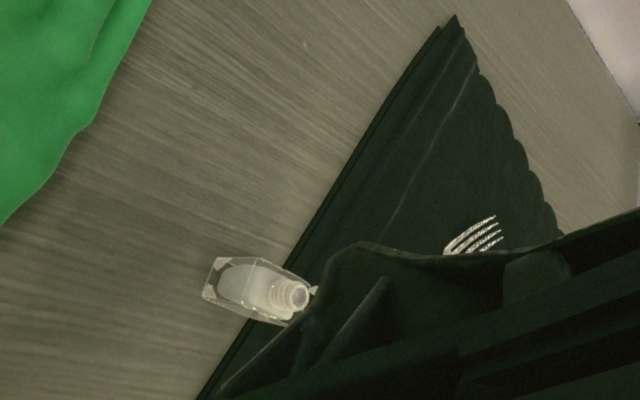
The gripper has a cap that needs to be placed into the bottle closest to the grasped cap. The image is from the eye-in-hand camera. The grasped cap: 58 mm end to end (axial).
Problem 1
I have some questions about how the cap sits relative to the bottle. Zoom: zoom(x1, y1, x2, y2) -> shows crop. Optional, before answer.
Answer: zoom(240, 250, 340, 350)
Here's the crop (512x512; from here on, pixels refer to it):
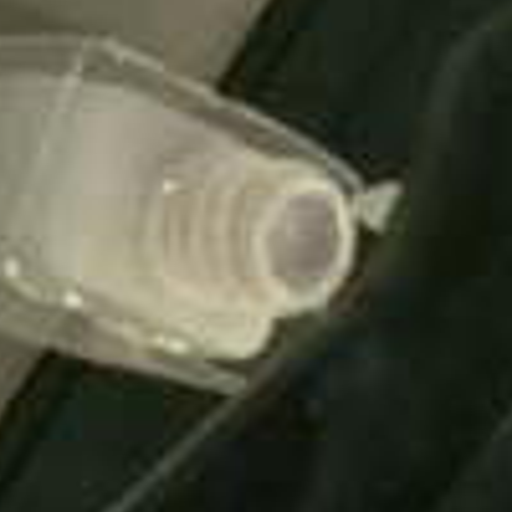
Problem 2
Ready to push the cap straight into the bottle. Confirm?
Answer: Not yet. Swing the cap's rear end 10° farther from the camera, pivoting on its leading end. Shift the cap 3 mm down in the image and 4 mm closer to the camera. Then push it straight in.
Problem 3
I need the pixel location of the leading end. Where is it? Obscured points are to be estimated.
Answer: (364, 205)
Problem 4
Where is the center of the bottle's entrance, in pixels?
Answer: (306, 241)
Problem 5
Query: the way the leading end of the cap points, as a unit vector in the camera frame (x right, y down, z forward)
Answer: [-0.55, 0.09, 0.83]
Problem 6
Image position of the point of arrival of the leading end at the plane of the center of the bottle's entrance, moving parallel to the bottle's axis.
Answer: (351, 203)
